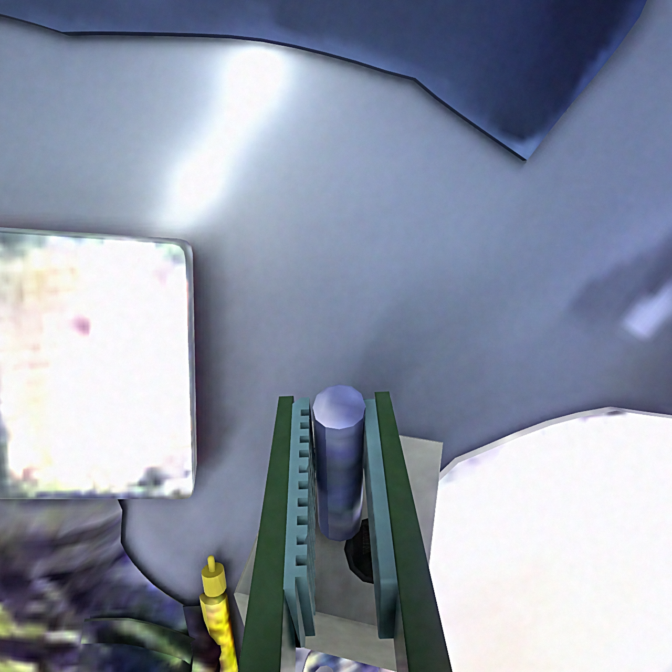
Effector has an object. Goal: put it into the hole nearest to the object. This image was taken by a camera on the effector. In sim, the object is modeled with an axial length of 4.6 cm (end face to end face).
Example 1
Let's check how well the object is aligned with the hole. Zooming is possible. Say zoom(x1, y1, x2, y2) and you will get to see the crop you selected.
zoom(170, 350, 420, 600)
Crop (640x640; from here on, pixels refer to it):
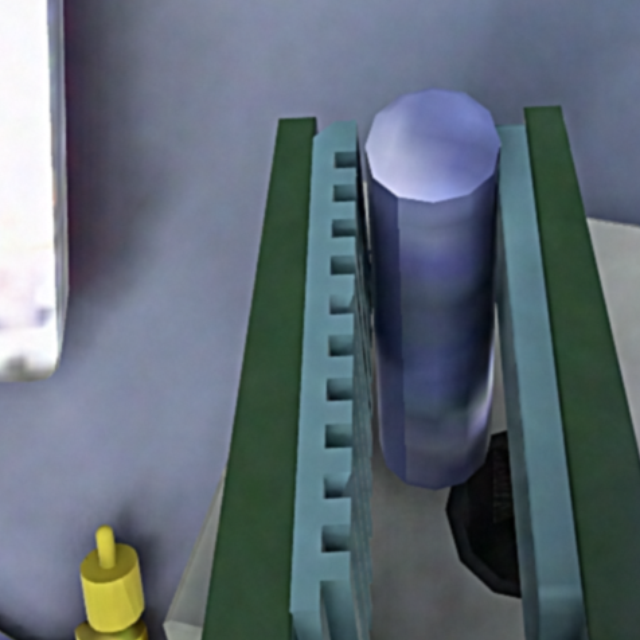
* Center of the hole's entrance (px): (532, 508)
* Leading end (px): (435, 443)
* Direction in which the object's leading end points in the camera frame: [0.02, 0.81, 0.58]
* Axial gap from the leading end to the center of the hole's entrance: 14.4 mm
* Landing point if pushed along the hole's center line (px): (438, 512)
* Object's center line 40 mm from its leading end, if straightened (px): (423, 200)
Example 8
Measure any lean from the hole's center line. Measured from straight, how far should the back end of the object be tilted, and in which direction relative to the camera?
3.6°, toward the camera
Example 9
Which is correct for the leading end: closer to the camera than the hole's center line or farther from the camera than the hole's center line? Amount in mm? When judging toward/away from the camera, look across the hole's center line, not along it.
Closer, 0.5 mm
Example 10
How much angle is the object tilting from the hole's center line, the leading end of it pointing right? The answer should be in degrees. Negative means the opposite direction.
-0.8
